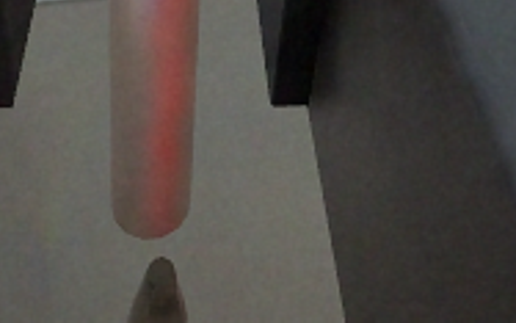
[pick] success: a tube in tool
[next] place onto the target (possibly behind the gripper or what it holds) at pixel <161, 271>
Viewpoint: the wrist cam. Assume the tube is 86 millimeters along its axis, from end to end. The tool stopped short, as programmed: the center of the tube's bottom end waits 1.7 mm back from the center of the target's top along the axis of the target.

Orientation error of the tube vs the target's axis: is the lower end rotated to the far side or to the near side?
near side
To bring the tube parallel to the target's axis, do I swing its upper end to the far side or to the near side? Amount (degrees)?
5° to the near side
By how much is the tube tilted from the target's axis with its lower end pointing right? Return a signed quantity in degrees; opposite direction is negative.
2
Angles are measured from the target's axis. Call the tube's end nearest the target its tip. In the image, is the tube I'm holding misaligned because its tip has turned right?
Yes
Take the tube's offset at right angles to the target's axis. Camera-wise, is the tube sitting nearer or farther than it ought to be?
farther
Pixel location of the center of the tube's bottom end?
(151, 200)
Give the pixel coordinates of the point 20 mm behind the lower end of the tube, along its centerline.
(152, 103)
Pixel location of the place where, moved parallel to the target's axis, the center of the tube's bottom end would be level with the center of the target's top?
(150, 207)
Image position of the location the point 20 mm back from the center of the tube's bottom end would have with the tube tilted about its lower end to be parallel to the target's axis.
(156, 114)
